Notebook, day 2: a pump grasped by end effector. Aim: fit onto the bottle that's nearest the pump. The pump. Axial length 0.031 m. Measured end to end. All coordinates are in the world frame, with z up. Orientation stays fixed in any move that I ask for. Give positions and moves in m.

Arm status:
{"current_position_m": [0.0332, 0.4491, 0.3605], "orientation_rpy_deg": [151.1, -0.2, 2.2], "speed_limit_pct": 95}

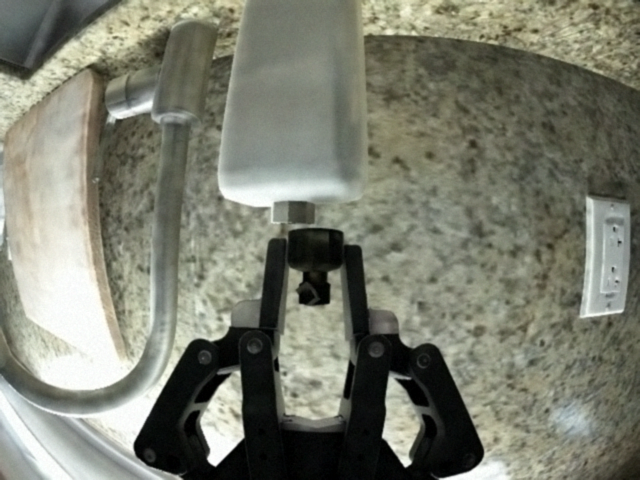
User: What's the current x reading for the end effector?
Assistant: 0.0332
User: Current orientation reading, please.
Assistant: [151.1, -0.2, 2.2]
